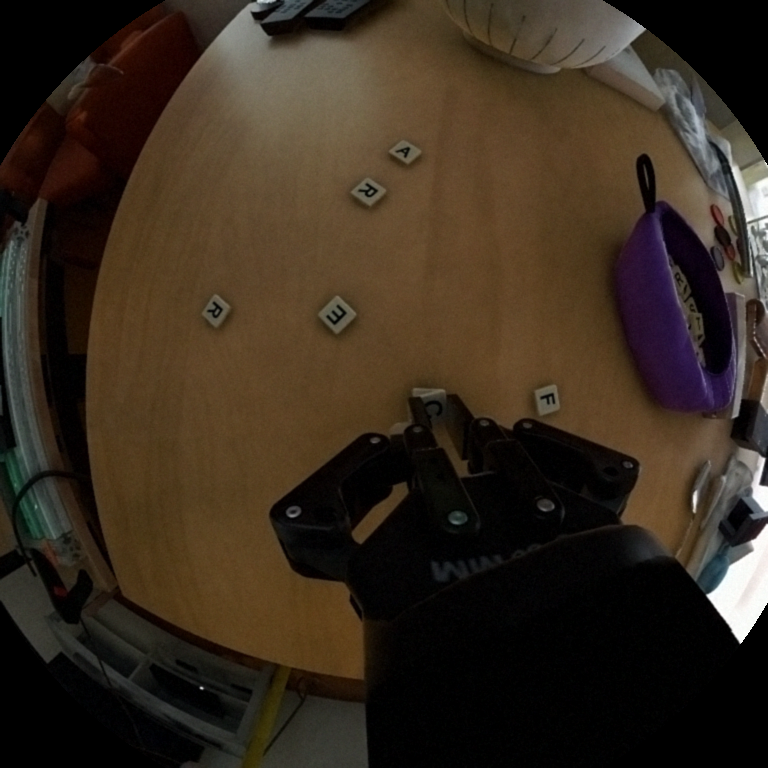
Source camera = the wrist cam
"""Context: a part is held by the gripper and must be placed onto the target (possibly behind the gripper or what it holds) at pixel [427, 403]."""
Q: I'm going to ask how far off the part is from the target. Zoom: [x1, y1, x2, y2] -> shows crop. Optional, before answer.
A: [380, 340, 480, 440]
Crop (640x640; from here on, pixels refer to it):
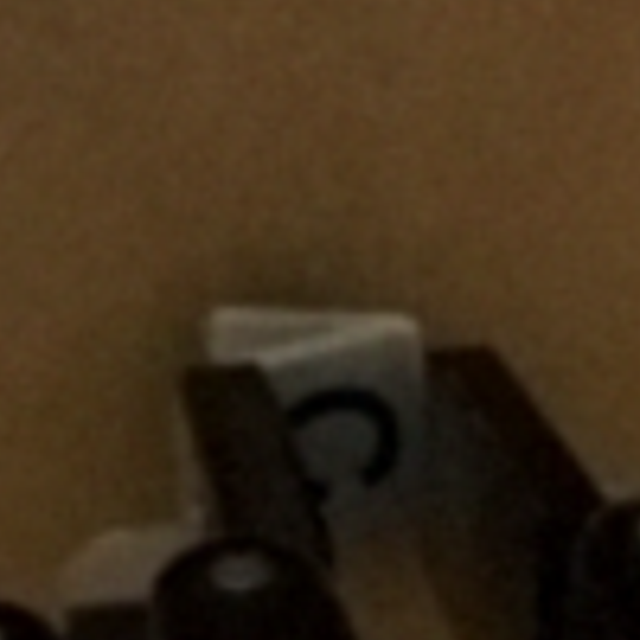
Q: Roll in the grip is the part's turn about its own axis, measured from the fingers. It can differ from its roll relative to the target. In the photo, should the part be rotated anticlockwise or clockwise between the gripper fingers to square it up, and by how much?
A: It should be rotated 10.7° clockwise between the fingers.
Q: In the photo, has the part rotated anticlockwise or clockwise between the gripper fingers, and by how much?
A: It has rotated 10.7° anticlockwise between the fingers.
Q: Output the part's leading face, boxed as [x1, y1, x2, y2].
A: [203, 308, 445, 553]
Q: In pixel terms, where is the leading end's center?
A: (327, 432)
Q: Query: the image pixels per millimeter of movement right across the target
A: 10.1
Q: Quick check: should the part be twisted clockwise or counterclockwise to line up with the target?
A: clockwise
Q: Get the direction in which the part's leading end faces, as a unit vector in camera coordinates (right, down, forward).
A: [-0.04, -0.25, 0.97]
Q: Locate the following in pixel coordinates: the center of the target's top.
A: (300, 409)
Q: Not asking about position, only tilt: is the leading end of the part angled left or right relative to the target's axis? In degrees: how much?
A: Unclear from this view: somewhere between 24.0° left and 12.0° right. I'd look again from closer, or from another side.
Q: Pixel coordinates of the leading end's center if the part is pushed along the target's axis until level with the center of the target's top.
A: (303, 407)
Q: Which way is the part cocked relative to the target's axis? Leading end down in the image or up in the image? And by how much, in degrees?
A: Hard to tell from this view: probably between 22.0° up and 13.0° down. I'd look again from closer, or from another side.
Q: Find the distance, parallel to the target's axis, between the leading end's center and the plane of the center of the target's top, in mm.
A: Unclear when looking along the axis: roughly 7 to 27 mm. A side view would settle it.
